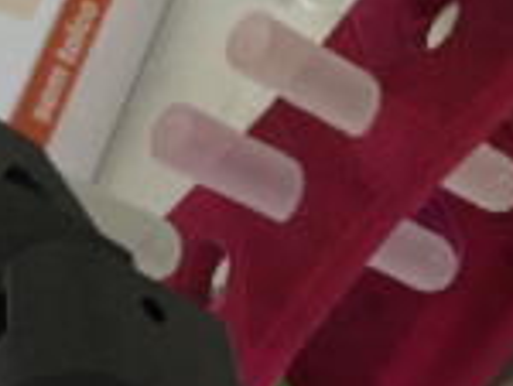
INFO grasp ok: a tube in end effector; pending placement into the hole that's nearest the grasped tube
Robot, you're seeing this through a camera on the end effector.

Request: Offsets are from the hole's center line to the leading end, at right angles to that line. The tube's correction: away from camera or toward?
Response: Away from the camera.
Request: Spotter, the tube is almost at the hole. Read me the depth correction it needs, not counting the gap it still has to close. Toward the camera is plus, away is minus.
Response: -3.1 mm
